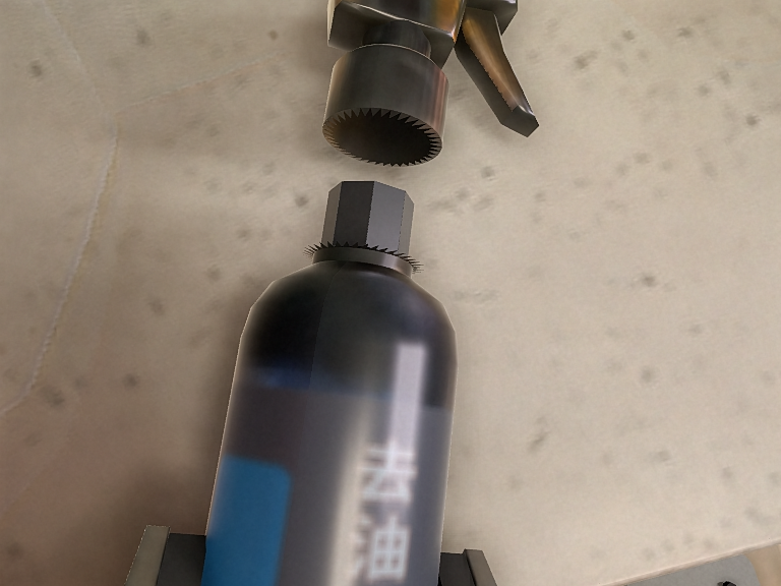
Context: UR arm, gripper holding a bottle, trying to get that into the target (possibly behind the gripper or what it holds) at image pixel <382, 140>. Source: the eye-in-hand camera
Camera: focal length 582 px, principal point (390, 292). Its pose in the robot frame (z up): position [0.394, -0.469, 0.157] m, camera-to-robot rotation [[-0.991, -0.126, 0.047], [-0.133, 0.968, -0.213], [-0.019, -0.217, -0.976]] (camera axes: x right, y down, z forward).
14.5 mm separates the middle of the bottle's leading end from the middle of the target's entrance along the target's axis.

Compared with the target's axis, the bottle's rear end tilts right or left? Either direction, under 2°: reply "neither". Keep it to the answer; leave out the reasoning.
neither

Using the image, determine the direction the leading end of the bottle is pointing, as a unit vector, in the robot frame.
[0.01, -1.00, 0.00]

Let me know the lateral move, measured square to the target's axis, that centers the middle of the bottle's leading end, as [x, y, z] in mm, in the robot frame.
[-0.6, 0.0, 1.4]

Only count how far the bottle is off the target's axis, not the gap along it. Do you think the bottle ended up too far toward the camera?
No
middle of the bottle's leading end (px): (371, 197)
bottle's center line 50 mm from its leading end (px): (343, 405)
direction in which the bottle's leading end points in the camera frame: [0.12, -0.97, 0.21]
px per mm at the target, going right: 4.1
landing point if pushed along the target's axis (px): (380, 143)
